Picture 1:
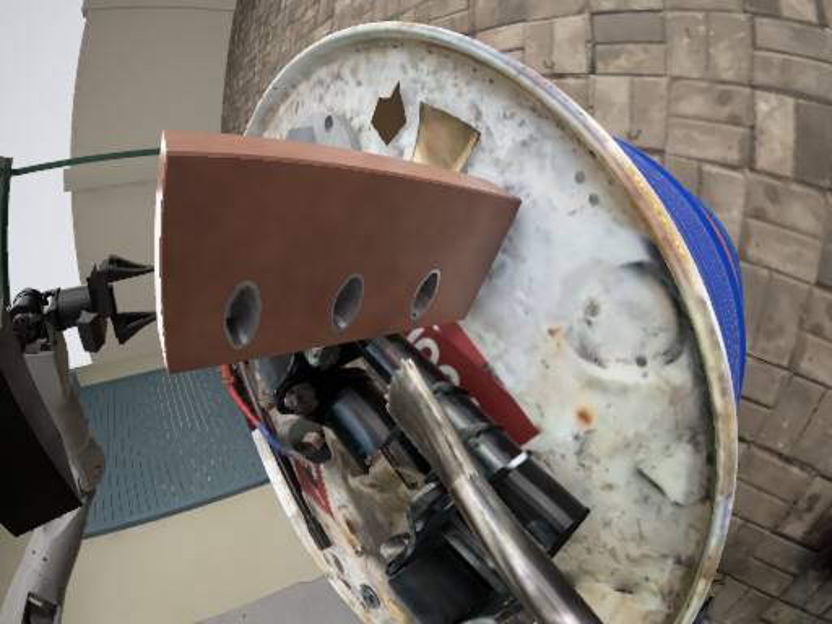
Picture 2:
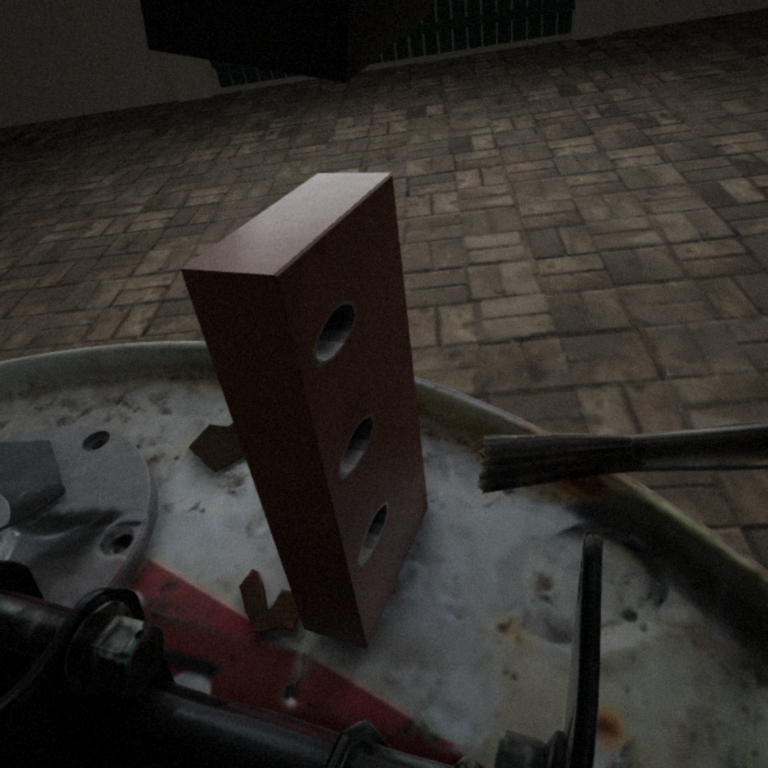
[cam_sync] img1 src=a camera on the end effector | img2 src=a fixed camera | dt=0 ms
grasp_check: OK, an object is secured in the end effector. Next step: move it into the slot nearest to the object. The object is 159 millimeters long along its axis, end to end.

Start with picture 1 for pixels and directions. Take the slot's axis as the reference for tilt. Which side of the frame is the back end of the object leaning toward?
Left
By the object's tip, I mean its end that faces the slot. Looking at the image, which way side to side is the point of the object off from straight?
Right
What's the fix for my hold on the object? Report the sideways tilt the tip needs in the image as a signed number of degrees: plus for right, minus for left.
-6°
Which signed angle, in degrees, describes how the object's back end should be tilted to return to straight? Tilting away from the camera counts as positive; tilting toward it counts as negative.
+12°
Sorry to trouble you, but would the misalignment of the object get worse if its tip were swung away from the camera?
Yes
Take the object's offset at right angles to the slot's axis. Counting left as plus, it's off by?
3.1 mm
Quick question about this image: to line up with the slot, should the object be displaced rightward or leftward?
It should be displaced rightward.
